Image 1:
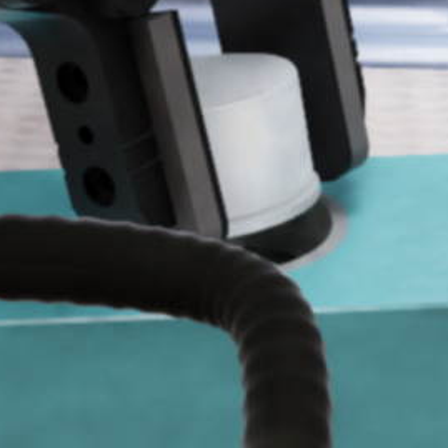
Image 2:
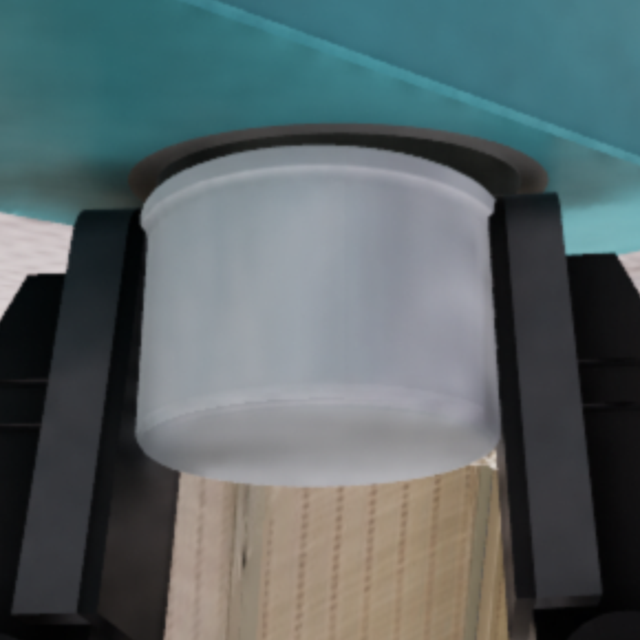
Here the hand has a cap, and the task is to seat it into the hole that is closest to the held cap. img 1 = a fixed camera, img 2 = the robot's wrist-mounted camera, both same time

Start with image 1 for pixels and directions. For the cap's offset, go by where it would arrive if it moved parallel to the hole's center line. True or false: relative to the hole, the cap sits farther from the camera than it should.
False
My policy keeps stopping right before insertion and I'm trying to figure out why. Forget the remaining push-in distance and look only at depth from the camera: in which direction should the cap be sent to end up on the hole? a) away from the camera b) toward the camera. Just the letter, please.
a
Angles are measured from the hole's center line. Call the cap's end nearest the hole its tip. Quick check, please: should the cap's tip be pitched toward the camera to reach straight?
No
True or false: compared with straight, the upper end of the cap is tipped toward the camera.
False
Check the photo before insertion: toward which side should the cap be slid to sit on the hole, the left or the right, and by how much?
The right, 1.4 mm
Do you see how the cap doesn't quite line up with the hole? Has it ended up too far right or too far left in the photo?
It's ended up too far left.
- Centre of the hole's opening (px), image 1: [226, 223]
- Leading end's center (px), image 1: [217, 205]
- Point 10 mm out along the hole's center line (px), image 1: [225, 167]
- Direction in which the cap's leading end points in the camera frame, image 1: [0.16, 0.94, 0.29]
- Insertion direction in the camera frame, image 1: [0.03, 0.91, 0.41]
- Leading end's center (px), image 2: [324, 225]
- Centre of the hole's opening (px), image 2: [341, 189]
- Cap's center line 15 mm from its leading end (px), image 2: [322, 378]
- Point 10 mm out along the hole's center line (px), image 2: [341, 291]
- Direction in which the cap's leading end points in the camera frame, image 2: [-0.03, -0.90, 0.44]
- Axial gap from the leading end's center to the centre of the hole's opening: 3.7 mm
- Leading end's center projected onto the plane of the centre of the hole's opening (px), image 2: [324, 188]
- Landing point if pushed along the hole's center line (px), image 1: [218, 225]
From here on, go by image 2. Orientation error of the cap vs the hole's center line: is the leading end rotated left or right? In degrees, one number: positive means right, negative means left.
0
